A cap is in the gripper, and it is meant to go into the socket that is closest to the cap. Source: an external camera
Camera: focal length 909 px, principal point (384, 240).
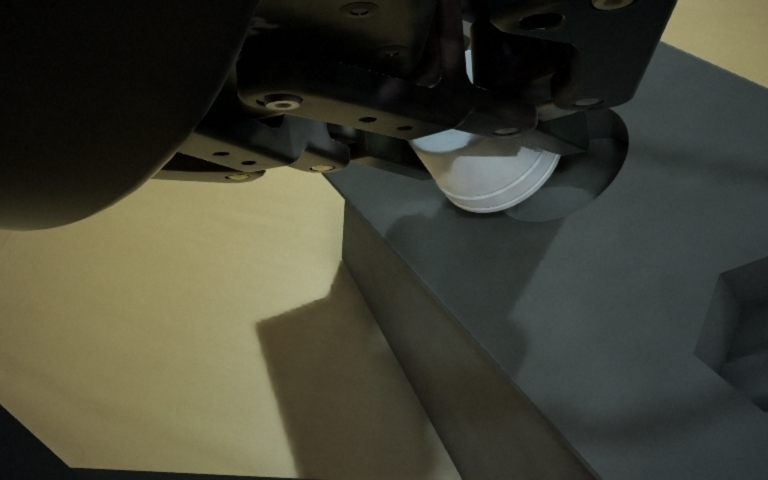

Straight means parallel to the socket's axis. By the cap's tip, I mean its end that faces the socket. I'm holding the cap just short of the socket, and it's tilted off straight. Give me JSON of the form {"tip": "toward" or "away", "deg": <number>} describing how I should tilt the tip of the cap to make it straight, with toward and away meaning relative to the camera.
{"tip": "toward", "deg": 7}
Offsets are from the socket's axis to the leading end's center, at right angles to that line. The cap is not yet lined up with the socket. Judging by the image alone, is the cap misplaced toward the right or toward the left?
Toward the left
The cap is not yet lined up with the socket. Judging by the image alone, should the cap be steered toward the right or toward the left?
Toward the right
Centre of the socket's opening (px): (557, 161)
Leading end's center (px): (500, 155)
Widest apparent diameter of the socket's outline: 151 px
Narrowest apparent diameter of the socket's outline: 98 px
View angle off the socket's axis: 48 deg
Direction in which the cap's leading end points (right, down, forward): [0.52, 0.48, 0.71]
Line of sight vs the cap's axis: 44 deg
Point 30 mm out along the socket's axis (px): (500, 80)
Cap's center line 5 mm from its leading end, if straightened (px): (490, 142)
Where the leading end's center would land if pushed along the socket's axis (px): (519, 179)
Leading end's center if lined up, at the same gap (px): (539, 135)
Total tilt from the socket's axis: 7 deg
